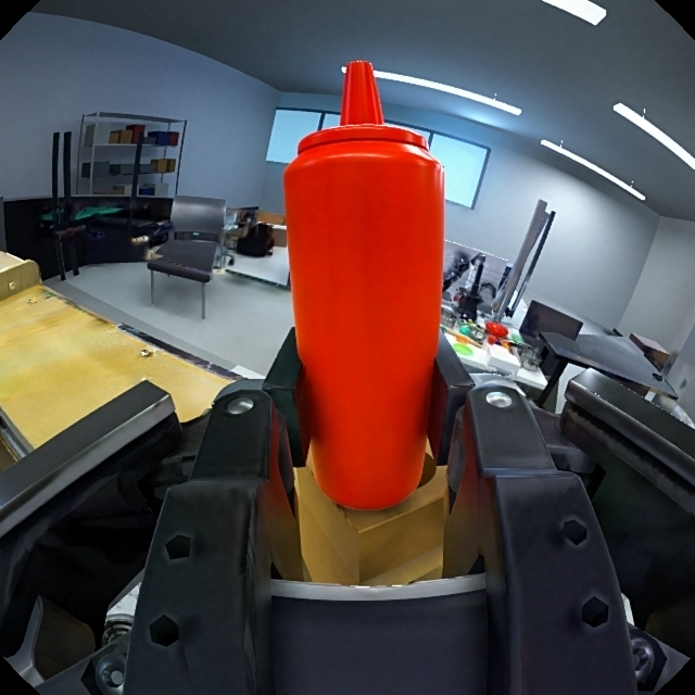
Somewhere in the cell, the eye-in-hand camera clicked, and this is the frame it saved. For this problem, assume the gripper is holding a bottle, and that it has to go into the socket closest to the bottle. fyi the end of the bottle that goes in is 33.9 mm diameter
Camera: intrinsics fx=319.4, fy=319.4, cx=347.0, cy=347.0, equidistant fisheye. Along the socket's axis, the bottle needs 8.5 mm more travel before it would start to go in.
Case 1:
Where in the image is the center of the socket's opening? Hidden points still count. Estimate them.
(389, 465)
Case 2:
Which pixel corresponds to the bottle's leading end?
(367, 472)
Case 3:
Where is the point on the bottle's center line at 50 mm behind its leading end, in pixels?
(367, 320)
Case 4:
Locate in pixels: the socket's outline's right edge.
(435, 464)
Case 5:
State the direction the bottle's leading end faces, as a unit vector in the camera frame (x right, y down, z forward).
[0.03, 0.92, 0.40]
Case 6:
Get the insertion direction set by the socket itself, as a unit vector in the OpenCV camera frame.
[0.04, 0.98, 0.19]
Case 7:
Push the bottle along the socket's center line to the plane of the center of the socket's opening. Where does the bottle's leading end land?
(368, 493)
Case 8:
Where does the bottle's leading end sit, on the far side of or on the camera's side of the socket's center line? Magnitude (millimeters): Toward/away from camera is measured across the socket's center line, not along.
Camera's side, 17.4 mm
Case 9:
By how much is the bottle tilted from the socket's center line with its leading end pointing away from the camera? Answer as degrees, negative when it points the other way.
12
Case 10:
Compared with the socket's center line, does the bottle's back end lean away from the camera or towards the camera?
Towards
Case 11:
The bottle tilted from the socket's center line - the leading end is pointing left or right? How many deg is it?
Left, 1°
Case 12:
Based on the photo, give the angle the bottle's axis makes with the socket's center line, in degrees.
12°
